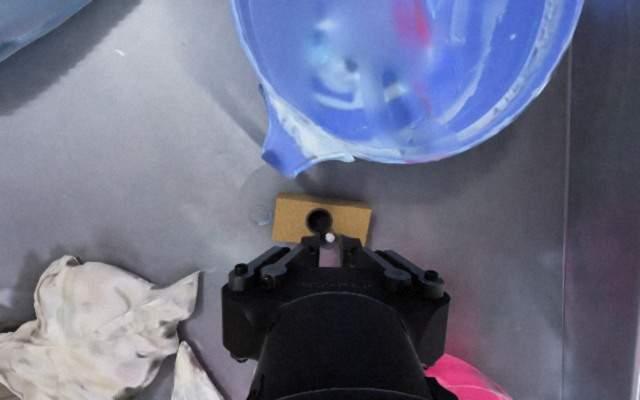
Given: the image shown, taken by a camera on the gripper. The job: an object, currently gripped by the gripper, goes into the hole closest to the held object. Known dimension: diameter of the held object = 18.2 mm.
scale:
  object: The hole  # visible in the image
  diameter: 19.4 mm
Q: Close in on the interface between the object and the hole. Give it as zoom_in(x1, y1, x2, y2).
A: zoom_in(270, 200, 370, 300)
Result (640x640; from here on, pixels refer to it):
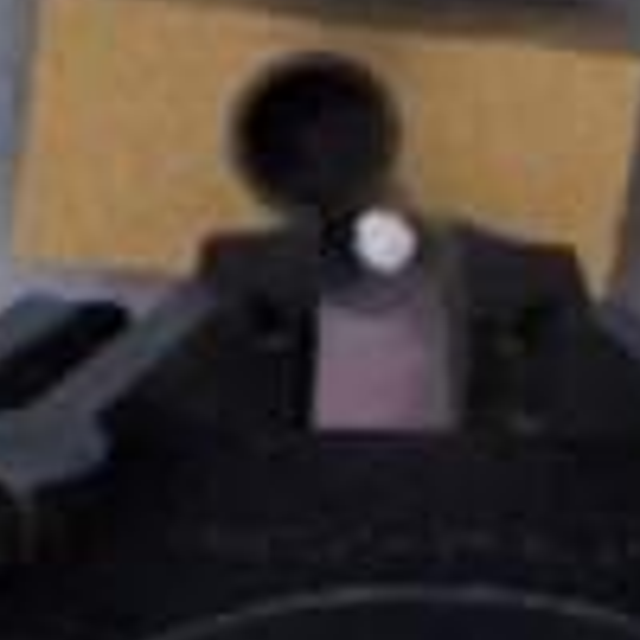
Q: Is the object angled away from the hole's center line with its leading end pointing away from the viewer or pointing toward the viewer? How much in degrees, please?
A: 22° away
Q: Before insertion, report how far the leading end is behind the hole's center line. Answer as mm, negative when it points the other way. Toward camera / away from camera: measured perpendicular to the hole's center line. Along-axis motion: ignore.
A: +12.8
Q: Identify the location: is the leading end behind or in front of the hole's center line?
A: behind
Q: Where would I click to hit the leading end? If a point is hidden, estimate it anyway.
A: (375, 247)
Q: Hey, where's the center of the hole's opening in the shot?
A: (314, 137)
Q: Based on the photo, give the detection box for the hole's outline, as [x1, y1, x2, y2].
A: [242, 67, 386, 206]
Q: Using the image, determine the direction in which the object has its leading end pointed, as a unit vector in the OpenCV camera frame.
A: [-0.01, 0.16, 0.99]
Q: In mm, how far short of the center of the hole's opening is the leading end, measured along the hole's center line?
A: Hard to tell from this far: about 0 to 19 mm. A closer look would help.
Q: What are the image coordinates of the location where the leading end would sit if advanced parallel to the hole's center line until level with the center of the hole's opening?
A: (365, 216)
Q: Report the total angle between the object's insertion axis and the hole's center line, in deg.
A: 22
